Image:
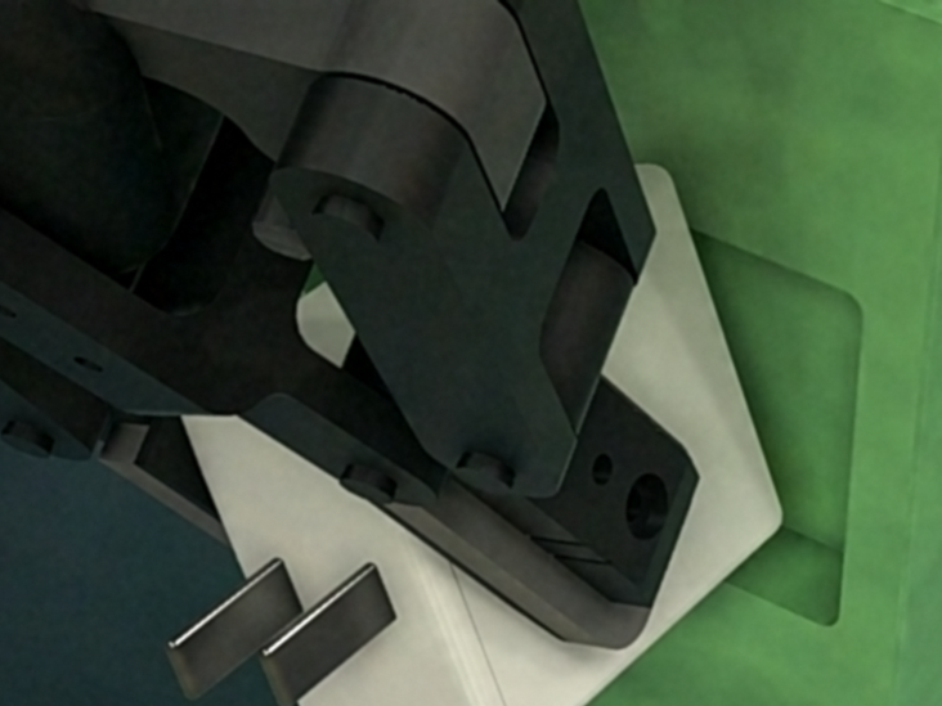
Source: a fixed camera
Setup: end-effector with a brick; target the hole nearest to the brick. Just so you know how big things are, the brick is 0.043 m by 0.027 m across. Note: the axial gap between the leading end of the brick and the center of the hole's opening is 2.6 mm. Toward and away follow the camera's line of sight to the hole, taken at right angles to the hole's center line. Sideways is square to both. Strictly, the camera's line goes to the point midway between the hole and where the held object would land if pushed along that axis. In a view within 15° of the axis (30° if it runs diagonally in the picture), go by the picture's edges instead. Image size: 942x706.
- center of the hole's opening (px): (736, 423)
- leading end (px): (637, 346)
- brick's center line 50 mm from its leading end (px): (336, 586)
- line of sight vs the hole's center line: 47 degrees
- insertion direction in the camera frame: [0.53, -0.53, 0.66]
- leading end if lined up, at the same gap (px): (723, 435)
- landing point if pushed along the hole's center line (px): (650, 335)

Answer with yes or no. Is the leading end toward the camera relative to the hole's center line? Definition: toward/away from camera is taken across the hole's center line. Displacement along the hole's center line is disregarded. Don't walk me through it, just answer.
no

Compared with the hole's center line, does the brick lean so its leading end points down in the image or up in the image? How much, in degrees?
down, 1 degree

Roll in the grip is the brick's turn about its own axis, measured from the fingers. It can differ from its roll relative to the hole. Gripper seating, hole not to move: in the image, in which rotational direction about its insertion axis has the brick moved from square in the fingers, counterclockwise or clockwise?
Counterclockwise

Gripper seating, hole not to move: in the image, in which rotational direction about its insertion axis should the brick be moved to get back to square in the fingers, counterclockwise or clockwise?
Clockwise

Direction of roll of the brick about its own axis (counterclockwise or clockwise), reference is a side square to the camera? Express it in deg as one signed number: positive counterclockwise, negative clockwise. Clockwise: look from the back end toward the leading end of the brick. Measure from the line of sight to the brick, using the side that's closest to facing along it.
-28

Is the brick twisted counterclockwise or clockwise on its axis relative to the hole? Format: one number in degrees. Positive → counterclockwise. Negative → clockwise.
+24

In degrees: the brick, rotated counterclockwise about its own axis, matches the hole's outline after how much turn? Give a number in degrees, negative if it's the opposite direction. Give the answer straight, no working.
-24
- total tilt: 1 degree
